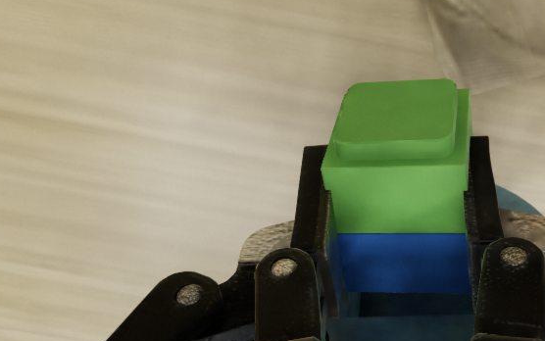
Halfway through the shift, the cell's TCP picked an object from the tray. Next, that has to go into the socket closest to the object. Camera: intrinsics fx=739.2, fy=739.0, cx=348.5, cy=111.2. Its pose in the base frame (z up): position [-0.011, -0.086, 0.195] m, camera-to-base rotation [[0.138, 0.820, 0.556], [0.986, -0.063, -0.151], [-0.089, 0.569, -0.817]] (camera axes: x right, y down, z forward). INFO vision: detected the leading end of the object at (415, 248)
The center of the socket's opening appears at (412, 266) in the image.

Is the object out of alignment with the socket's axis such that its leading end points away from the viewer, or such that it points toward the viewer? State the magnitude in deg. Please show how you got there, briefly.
Leading end at (415, 248)
30 mm back along its center line: (402, 154)
If it were straight, that would be at (404, 157)
The difference has a component of 3.2 px away from the viewer
At about 2.57 px/mm, that's 3.2 / 2.57 = 1.2 mm
Its rear end leans asin(1.2 / 30) = 2° that way, so its leading end points toward the viewer
=> 2° toward
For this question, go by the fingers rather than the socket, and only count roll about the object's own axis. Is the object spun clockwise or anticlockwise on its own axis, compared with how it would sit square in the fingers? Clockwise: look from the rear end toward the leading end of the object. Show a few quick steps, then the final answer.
Across its leading end, its midline runs from (356, 247) to (477, 248)
Square in the fingers, that would run from (355, 252) to (477, 243)
So it's rolled about 6° clockwise
=> clockwise
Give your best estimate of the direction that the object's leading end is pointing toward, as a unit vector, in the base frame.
[1.00, 0.01, 0.04]
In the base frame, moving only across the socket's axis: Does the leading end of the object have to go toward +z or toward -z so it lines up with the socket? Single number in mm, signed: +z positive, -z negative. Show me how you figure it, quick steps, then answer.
Move to the right ≈ -1.5 mm, along [0.00, 0.99, -0.11]
Move away from the viewer ≈ -1.7 mm, along [0.00, -0.11, -0.99]
z: -1.5 × -0.11 + -1.7 × -0.99 = 1.8 mm
=> 1.8
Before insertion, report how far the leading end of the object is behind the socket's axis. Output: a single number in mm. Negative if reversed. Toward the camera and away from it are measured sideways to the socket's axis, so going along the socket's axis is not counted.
1.7
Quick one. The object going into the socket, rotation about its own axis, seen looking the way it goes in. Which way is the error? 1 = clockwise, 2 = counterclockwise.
1
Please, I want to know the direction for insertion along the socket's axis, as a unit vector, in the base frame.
[1.00, 0.00, 0.00]
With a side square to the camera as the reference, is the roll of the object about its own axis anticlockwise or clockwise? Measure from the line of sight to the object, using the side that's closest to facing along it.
clockwise
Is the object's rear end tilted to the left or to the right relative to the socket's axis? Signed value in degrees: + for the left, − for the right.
1
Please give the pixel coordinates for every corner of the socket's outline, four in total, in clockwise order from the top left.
(355, 226), (471, 221), (478, 313), (345, 317)
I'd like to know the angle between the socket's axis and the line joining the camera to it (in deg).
44
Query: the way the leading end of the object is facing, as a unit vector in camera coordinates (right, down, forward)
[0.15, 0.84, 0.52]
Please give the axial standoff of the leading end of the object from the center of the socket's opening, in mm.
4.9
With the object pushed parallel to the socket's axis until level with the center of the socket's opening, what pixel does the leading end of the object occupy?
(417, 261)
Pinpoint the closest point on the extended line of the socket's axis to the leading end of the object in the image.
(410, 253)
